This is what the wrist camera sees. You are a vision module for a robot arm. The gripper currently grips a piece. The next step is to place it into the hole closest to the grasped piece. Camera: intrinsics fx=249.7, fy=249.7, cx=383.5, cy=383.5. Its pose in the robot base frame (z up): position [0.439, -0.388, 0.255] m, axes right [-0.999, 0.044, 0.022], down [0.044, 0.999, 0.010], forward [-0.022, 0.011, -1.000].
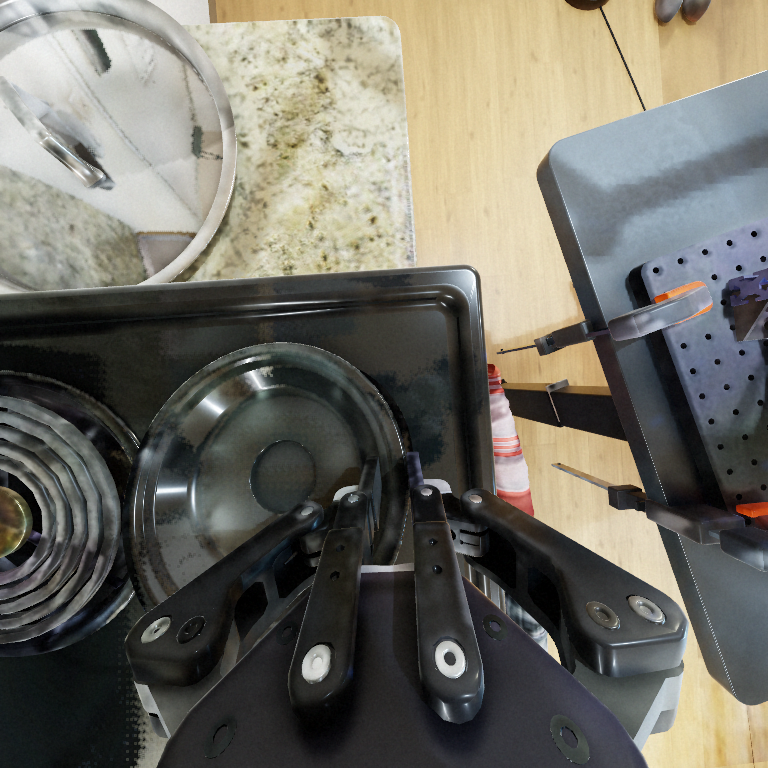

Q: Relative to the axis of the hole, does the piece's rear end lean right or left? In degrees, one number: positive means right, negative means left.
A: -6.5
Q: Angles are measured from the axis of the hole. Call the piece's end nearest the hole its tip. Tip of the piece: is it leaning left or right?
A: Right.
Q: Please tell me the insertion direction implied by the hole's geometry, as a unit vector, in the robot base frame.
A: [0.00, 0.00, -1.00]
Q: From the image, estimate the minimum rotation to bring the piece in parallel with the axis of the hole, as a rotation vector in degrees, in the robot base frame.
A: [-18, -6, 0]
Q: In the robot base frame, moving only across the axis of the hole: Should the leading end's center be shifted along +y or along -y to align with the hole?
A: -y
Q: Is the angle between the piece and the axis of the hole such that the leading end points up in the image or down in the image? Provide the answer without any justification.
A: Down
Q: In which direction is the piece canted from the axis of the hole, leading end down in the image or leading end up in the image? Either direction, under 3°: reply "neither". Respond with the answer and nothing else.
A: Down
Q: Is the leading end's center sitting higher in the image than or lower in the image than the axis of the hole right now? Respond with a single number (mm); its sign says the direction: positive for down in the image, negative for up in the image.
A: 5.9
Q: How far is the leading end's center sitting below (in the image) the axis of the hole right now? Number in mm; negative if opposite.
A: 5.9
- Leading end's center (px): (285, 475)
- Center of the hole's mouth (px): (310, 459)
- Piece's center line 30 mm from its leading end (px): (263, 477)
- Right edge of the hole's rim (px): (413, 459)
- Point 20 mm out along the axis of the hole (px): (303, 468)
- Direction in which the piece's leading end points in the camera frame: [0.09, 0.29, 0.95]
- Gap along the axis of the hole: 17.5 mm
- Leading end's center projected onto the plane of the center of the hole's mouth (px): (293, 467)
